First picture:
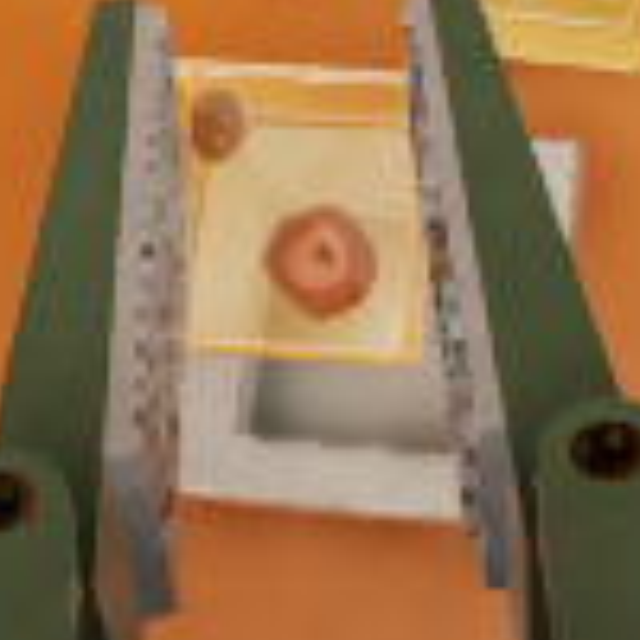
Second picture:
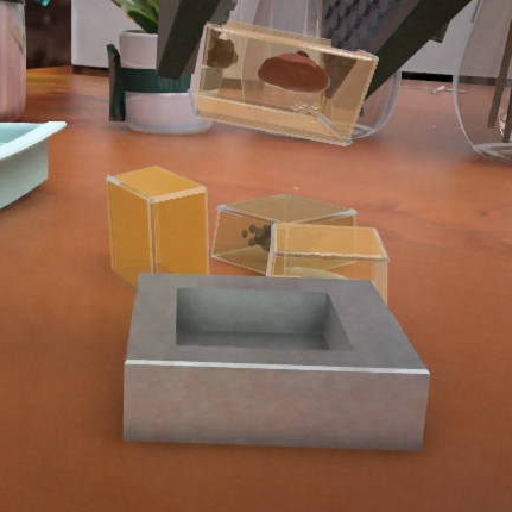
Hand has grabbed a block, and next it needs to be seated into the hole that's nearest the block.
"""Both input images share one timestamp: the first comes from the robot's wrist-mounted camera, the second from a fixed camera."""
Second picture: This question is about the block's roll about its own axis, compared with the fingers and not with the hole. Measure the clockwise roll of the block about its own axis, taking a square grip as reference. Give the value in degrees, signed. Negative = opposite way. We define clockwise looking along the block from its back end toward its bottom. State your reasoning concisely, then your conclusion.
Across its bottom, its midline runs from [188, 105] to [335, 133]
Square in the fingers, that would run from [190, 107] to [332, 131]
So it's rolled about 9° clockwise
=> 9
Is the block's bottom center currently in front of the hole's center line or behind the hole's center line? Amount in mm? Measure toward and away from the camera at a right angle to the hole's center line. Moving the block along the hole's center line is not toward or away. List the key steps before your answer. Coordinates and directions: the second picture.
The second picture: bottom at [262, 119], hole at [257, 316]
The first picture: bottom at [300, 233], hole at [361, 323]
Let g be the gap along the axis, d the offset away from the second picture's camera, and s the offset to the right in the second picture
s ≈ -1.3 mm
In the second picture it looks 36.6 mm out along the axis: 0.95 g + 0.33 d = 36.6
In the first picture it looks 2.1 mm across the axis (right is positive): 0.81 d + 0.59 s = 2.1
Solving: g = 37.3 mm, d = 3.5 mm
=> behind, 3.5 mm
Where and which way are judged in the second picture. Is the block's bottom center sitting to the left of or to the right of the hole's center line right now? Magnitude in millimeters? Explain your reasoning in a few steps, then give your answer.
Bottom at [262, 119], hole at [257, 316]
Gap along the axis ≈ 37.5 mm
Pushed straight in, it lands at [251, 310]
Its miss has a component of 6.4 px to the left
Scale that way ≈ 5.11 px/mm
Offset = 6.4 / 5.11 = 1.3 mm
=> left, 1.3 mm
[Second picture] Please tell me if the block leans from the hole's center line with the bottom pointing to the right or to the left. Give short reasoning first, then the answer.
Bottom at [262, 119]
10 mm back along its center line: [274, 65]
If it were straight, that would be at [265, 64]
The difference has a component of 8.9 px to the right
At about 5.48 px/mm, that's 8.9 / 5.48 = 1.6 mm
Its back end leans asin(1.6 / 10) = 9° that way, so its bottom points to the left
=> left
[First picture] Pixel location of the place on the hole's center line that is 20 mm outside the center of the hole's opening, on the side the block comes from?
[333, 294]
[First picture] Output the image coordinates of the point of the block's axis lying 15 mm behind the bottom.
[293, 205]
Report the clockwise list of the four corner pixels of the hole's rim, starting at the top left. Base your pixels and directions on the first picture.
[262, 196], [489, 209], [465, 457], [232, 436]
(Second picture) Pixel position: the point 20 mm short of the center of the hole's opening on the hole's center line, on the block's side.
[263, 216]
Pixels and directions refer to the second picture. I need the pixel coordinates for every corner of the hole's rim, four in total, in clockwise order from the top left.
[176, 287], [327, 292], [354, 351], [175, 345]
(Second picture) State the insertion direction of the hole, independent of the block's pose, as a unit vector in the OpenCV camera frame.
[-0.03, 0.95, 0.30]
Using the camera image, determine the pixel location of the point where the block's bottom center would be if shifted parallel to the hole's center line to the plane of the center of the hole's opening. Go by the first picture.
[357, 297]
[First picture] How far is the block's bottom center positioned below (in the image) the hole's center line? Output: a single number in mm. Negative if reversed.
-3.7
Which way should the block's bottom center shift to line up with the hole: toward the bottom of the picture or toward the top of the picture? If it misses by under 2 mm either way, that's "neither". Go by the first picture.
down
